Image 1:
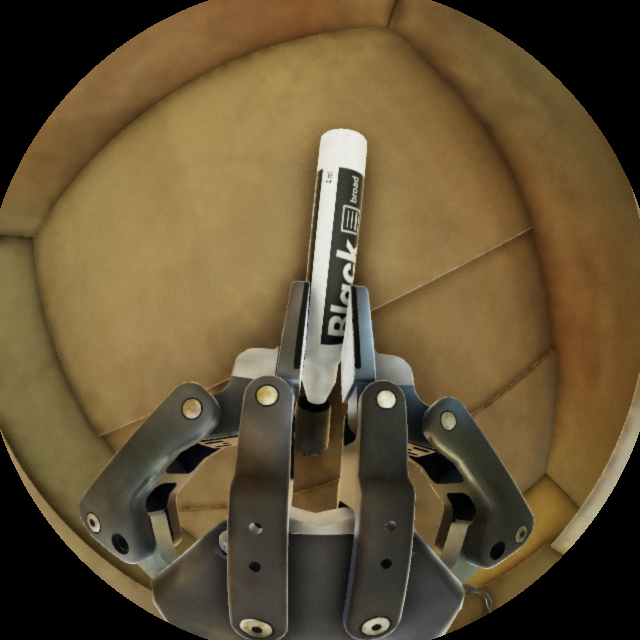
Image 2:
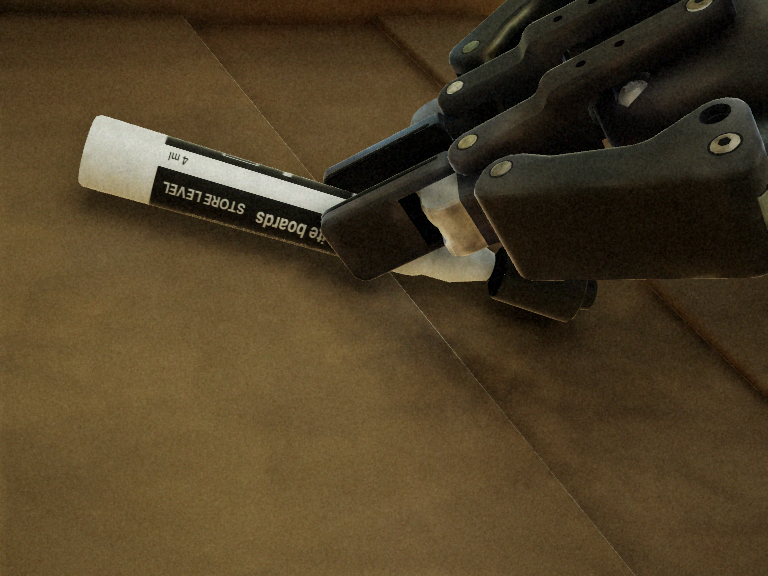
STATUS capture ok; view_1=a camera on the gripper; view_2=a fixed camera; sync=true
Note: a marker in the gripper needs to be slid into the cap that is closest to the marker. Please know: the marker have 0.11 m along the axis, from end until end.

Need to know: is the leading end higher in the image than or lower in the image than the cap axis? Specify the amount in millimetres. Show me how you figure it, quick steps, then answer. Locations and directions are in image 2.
Leading end at x=489, y=266, cap at x=498, y=271
Gap along the axis ≈ 2.7 mm
Pushed straight in, it lands at x=498, y=268
Its miss has a component of 2.8 px up in the image
Scale that way ≈ 3.6 px/mm
Offset = 2.8 / 3.6 = 0.8 mm
Answer: 0.8 mm higher

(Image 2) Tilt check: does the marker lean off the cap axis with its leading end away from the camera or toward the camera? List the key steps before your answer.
If it were straight, the marker would be seen about 75° from end-on
It's seen about 71° from end-on
Its back end leans 75 - 71 = 4° toward the camera, so its leading end points away from the camera
Answer: away

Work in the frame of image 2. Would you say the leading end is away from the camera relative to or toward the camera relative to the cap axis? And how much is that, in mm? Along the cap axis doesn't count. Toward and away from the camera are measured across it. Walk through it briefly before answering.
Image 2: leading end at x=489, y=266, cap at x=498, y=271
Image 1: leading end at x=316, y=399, cap at x=313, y=403
Let g be the gap along the axis, d the offset away from image 2's camera, and s the offset downward in image 2
s ≈ -0.8 mm
In image 2 it looks 2.8 mm out along the axis: 0.96 g + 0.28 d = 2.8
In image 1 it looks 0.9 mm across the axis (right is positive): 0.78 d - 0.63 s = 0.9
Solving: g = 2.8 mm, d = 0.5 mm
Answer: 0.5 mm away

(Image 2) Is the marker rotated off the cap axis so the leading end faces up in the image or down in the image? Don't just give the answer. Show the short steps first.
Leading end at x=489, y=266
50 mm back along its center line: x=317, y=216
If it were straight, that would be at x=313, y=224
The difference has a component of 8.6 px up in the image
At about 3.75 px/mm, that's 8.6 / 3.75 = 2.3 mm
Its back end leans asin(2.3 / 50) = 3° that way, so its leading end points down in the image
Answer: down

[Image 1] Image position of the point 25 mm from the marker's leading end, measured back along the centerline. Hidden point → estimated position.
x=322, y=345

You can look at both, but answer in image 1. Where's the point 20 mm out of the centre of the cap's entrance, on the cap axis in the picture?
x=319, y=362

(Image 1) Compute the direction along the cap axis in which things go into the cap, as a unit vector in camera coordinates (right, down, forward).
[-0.12, 0.98, 0.15]

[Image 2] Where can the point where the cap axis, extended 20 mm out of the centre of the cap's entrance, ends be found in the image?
x=429, y=255

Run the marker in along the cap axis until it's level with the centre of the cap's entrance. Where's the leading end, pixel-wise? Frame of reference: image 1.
x=315, y=404

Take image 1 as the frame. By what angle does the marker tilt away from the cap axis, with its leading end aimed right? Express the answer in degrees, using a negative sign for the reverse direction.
1

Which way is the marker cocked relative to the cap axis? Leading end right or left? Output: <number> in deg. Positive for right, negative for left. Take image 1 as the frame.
1
